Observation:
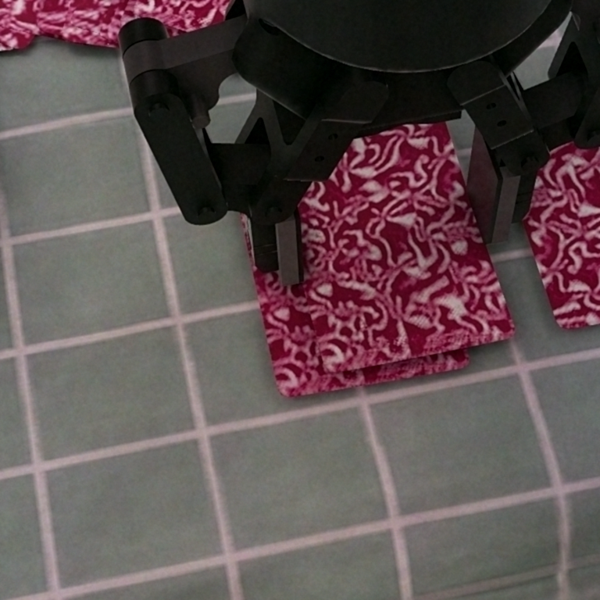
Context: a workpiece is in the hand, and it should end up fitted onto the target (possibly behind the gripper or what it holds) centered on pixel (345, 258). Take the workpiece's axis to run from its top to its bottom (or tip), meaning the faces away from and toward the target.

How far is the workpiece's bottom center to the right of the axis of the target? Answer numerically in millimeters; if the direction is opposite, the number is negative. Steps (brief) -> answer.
Bottom at x=385, y=235, target at x=345, y=258
Gap along the axis ≈ 4.4 mm
Pushed straight on, it lands at x=385, y=243
Its miss has a component of 38.6 px to the right
Scale that way ≈ 3.3 px/mm
Offset = 38.6 / 3.3 = 11.7 mm
Answer: +11.7
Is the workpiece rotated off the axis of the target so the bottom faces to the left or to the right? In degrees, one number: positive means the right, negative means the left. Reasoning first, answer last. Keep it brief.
Bottom at x=385, y=235
10 mm back along its center line: x=387, y=217
If it were straight, that would be at x=387, y=217
The difference has a component of 0.3 px to the left
At about 3.38 px/mm, that's 0.3 / 3.38 = 0.1 mm
Its top leans asin(0.1 / 10) = 1° that way, so its bottom points to the right
Answer: +1
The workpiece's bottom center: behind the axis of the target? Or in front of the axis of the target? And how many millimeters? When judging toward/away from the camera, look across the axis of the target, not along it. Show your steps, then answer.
Bottom at x=385, y=235, target at x=345, y=258
Gap along the axis ≈ 4.4 mm
Pushed straight on, it lands at x=385, y=243
Its miss has a component of 18.3 px away from the viewer
Scale that way ≈ 2.82 px/mm
Offset = 18.3 / 2.82 = 6.5 mm
Answer: 6.5 mm behind
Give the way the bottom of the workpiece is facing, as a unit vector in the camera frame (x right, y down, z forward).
[0.01, 0.49, 0.87]
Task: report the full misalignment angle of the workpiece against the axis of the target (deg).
1
